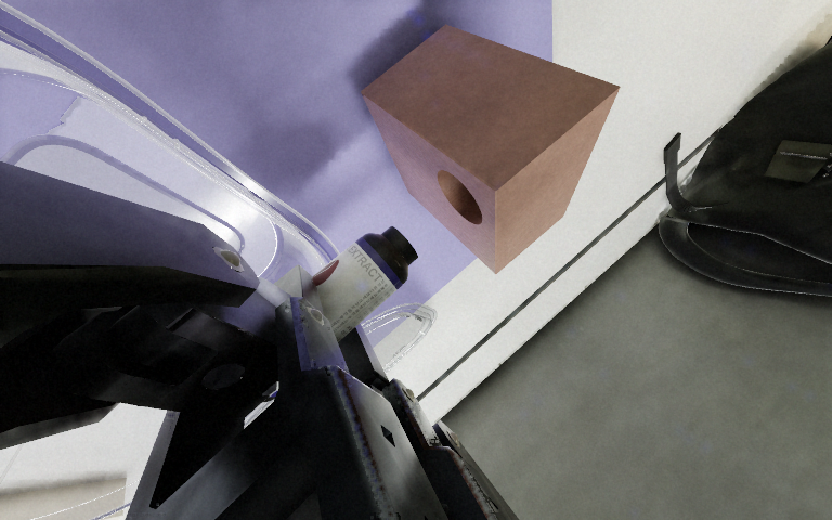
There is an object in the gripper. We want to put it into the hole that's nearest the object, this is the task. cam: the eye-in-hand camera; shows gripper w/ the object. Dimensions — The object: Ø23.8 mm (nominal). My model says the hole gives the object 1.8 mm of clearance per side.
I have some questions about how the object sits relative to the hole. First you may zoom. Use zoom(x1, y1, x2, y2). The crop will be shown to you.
zoom(250, 60, 520, 330)
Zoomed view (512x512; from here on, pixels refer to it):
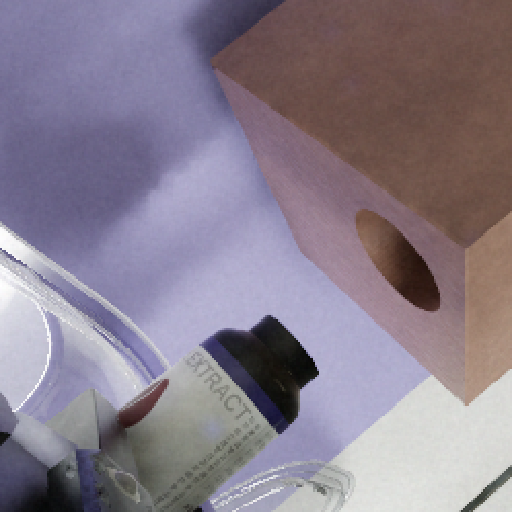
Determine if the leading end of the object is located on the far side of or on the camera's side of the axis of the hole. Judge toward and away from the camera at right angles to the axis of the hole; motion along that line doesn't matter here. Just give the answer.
Camera's side
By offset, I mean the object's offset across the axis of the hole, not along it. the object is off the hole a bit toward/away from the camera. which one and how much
toward, 5 mm
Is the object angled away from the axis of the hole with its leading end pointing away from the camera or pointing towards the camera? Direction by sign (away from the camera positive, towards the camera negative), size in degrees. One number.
+7
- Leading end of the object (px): [292, 345]
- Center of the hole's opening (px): [396, 262]
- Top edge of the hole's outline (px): [356, 213]
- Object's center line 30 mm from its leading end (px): [175, 444]
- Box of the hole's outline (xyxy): [354, 209, 440, 311]
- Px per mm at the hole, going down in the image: 4.6
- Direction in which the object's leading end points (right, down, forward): [0.74, -0.65, 0.17]
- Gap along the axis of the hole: 29 mm
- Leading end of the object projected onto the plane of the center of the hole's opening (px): [400, 255]
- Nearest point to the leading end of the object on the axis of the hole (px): [292, 348]
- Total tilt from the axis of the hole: 7°
